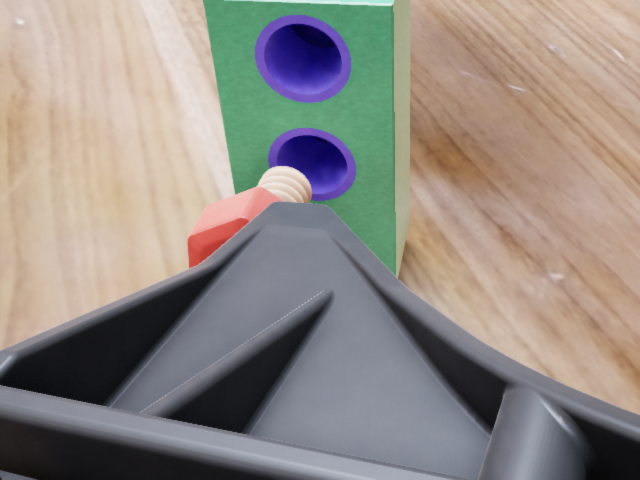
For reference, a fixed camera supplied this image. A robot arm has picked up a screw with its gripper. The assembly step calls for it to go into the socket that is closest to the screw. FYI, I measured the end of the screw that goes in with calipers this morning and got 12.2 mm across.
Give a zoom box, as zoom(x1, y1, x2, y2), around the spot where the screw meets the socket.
zoom(200, 100, 370, 270)
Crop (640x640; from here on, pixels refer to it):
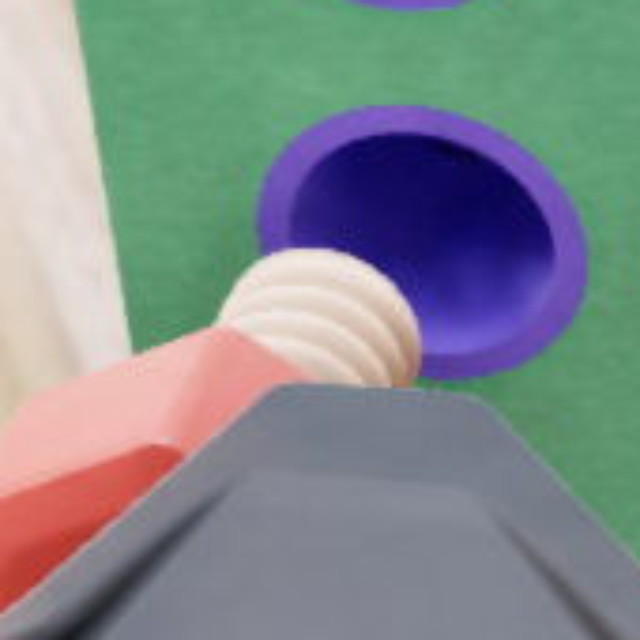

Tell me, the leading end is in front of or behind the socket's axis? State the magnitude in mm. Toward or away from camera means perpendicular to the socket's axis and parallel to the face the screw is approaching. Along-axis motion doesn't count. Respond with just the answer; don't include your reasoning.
behind, 3 mm

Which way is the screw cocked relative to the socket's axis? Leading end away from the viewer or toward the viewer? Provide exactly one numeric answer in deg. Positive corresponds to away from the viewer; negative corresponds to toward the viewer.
7

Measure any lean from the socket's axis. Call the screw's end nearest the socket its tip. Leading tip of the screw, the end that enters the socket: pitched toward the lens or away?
Away

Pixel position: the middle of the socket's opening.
[421, 246]

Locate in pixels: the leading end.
[326, 329]

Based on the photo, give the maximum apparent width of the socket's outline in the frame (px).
273 px

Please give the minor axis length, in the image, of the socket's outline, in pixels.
213 px

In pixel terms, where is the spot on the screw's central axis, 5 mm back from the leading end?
[305, 371]

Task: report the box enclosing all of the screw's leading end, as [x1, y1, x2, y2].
[228, 240, 425, 415]

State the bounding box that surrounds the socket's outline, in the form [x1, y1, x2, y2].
[288, 133, 555, 354]

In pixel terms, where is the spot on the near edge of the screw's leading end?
[356, 249]

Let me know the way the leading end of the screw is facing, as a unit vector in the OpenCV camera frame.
[0.22, -0.55, 0.81]

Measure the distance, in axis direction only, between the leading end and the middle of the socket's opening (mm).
7 mm

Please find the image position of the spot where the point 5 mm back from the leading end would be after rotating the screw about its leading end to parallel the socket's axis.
[306, 381]

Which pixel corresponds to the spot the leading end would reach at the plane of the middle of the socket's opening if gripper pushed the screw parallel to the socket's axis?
[353, 259]
